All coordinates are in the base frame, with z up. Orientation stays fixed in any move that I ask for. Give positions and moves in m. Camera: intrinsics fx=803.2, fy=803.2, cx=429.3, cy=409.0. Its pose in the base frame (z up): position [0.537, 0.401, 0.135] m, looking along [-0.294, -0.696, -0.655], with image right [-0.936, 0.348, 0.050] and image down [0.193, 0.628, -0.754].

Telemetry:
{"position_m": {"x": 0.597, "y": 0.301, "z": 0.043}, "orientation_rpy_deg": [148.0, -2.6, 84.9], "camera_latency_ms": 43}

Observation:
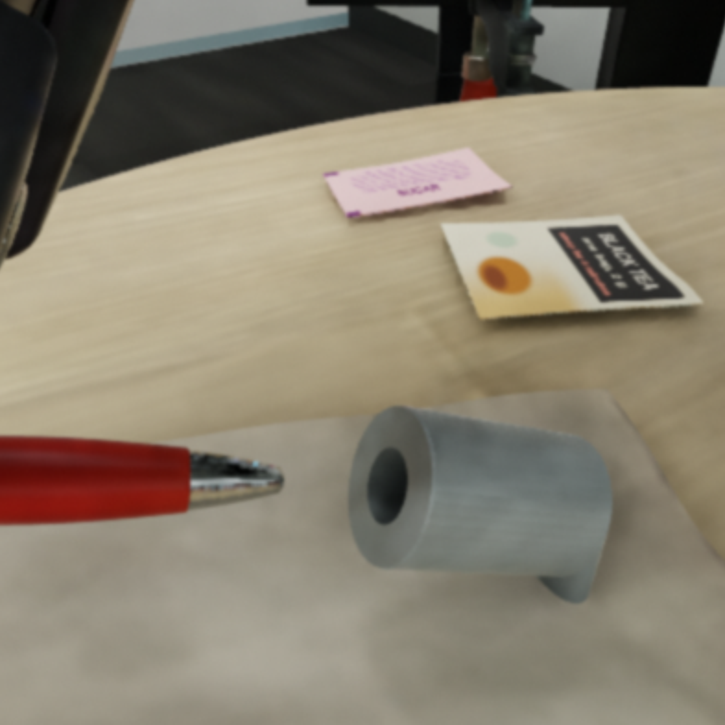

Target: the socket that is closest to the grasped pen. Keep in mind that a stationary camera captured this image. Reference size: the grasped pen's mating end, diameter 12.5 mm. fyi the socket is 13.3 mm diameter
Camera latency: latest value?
43 ms

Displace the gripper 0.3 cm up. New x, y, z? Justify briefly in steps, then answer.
Now at {"x": 0.597, "y": 0.301, "z": 0.043}
Move by {"x": 0.000, "y": 0.000, "z": 0.003}
x: 0.597 + 0.000 = 0.597
y: 0.301 + 0.000 = 0.301
z: 0.043 + 0.003 = 0.046
So: {"x": 0.597, "y": 0.301, "z": 0.046}

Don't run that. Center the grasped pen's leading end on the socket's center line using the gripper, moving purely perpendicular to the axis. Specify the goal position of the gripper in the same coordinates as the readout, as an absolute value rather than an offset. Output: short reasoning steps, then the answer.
Now at {"x": 0.597, "y": 0.301, "z": 0.043}
Move by {"x": -0.002, "y": 0.004, "z": 0.004}
x: 0.597 - 0.002 = 0.595
y: 0.301 + 0.004 = 0.305
z: 0.043 + 0.004 = 0.047
So: {"x": 0.595, "y": 0.305, "z": 0.047}
